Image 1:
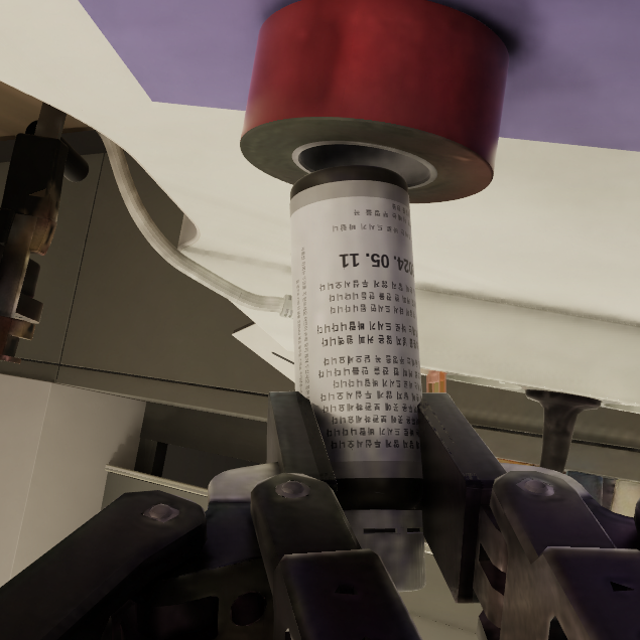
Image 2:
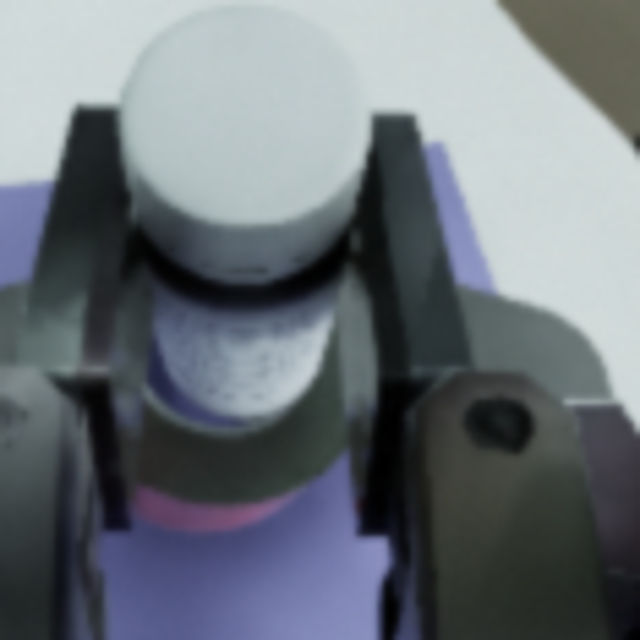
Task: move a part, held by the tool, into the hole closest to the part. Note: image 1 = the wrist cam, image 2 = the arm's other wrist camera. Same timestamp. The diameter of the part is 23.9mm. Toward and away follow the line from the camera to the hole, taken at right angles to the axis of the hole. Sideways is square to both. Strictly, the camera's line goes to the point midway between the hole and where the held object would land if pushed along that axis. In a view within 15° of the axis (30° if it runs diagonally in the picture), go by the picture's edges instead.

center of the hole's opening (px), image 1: (363, 167)
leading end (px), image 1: (348, 184)
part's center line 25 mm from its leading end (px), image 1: (353, 304)
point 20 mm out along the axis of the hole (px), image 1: (347, 261)
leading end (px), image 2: (242, 344)
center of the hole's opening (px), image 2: (219, 343)
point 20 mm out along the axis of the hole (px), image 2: (243, 292)
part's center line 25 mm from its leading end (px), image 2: (243, 297)
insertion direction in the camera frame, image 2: [-0.23, 0.54, 0.81]
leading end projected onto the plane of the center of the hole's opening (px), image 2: (236, 355)
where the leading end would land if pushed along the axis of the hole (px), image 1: (351, 162)

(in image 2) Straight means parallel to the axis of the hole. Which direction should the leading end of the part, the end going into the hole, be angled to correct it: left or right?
left

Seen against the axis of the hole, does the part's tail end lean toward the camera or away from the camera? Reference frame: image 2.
toward

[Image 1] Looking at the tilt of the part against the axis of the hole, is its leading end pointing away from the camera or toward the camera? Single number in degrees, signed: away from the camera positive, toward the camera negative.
5

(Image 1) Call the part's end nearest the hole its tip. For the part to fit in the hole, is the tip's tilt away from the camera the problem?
Yes
